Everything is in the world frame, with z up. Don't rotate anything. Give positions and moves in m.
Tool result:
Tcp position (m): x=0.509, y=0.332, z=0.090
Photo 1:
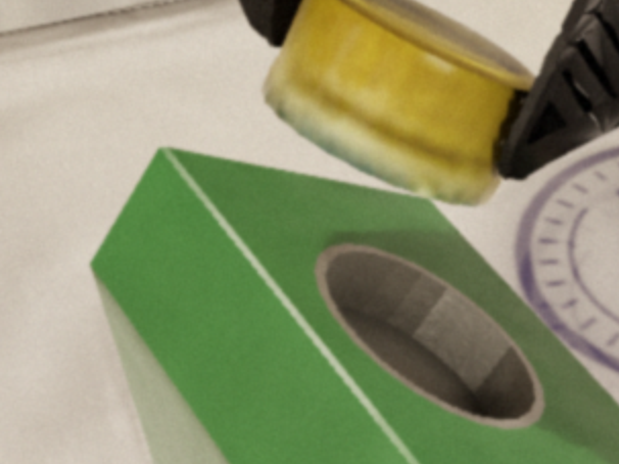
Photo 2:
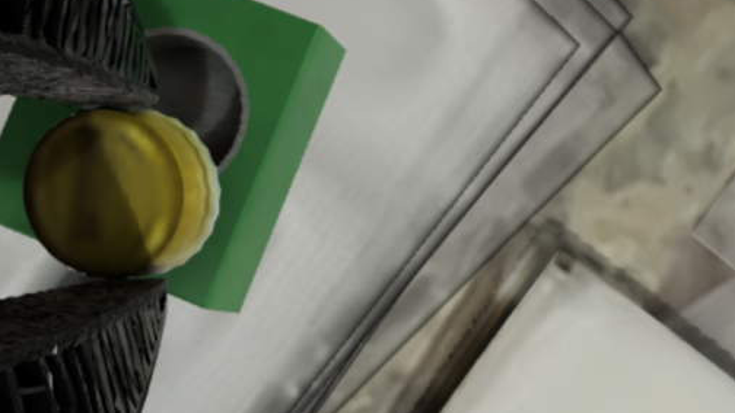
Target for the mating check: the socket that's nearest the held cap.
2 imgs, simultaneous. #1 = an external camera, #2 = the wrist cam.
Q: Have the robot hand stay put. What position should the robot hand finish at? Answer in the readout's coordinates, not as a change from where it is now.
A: x=0.509, y=0.332, z=0.090
